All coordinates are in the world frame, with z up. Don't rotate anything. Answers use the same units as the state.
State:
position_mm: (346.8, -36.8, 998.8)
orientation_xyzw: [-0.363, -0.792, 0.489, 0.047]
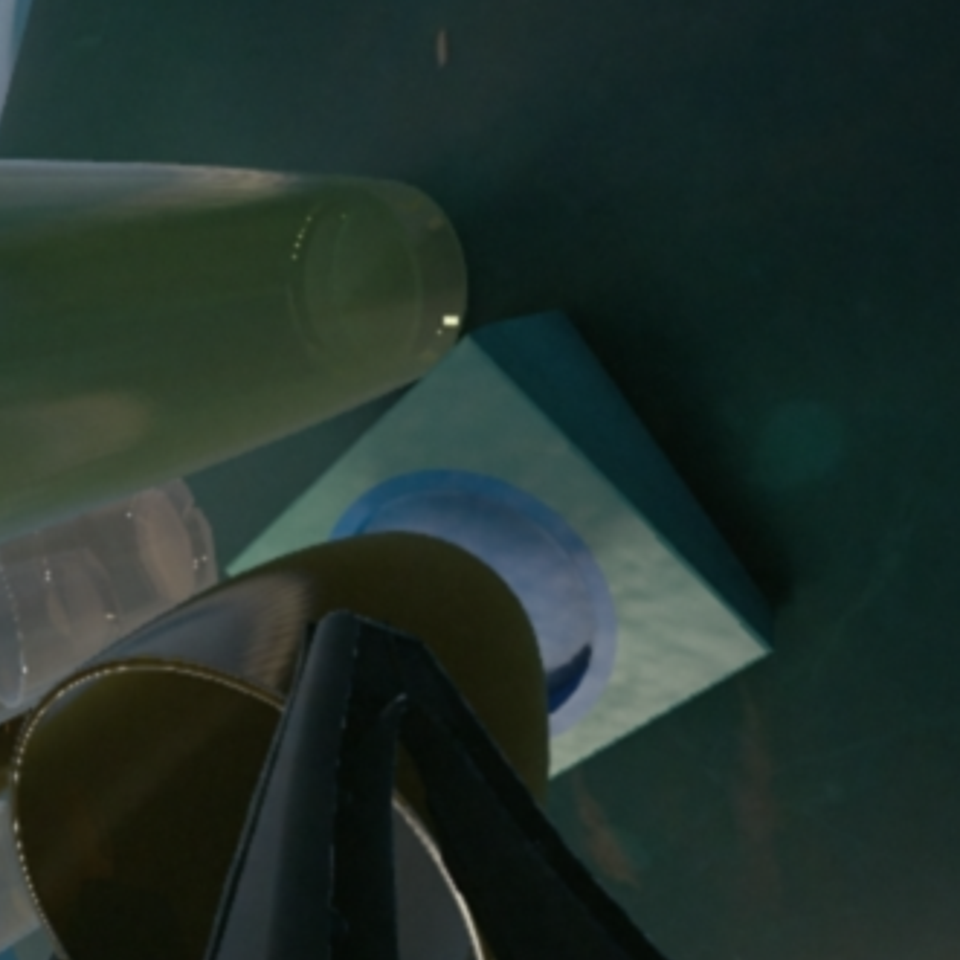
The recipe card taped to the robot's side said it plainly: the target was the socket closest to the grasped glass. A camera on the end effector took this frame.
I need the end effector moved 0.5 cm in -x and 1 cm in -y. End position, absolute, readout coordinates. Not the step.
(341.8, -46.8, 998.8)
